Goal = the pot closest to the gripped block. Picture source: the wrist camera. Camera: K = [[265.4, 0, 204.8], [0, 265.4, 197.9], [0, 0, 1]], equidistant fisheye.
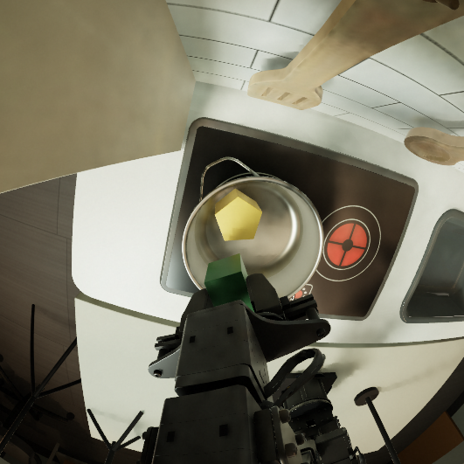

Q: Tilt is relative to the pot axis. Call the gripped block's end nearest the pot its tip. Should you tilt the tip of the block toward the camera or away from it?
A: toward
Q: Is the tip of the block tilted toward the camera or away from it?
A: away
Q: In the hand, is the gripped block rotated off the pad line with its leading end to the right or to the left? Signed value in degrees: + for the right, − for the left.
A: 0
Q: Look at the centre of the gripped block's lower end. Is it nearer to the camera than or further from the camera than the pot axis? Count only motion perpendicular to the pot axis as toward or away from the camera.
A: further
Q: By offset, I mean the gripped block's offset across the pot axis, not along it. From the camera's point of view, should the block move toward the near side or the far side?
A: Toward the near side.
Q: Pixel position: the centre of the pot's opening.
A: (255, 249)
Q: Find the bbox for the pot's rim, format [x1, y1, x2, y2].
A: [185, 180, 320, 306]
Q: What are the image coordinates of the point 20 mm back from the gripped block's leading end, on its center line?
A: (232, 290)
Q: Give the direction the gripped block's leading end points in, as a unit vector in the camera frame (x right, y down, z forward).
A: [0.09, -0.13, 0.99]
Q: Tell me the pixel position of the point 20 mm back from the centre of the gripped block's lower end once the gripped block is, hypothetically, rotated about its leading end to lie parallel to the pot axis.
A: (233, 292)
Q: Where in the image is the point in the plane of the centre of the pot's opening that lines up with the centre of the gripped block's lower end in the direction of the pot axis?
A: (231, 271)
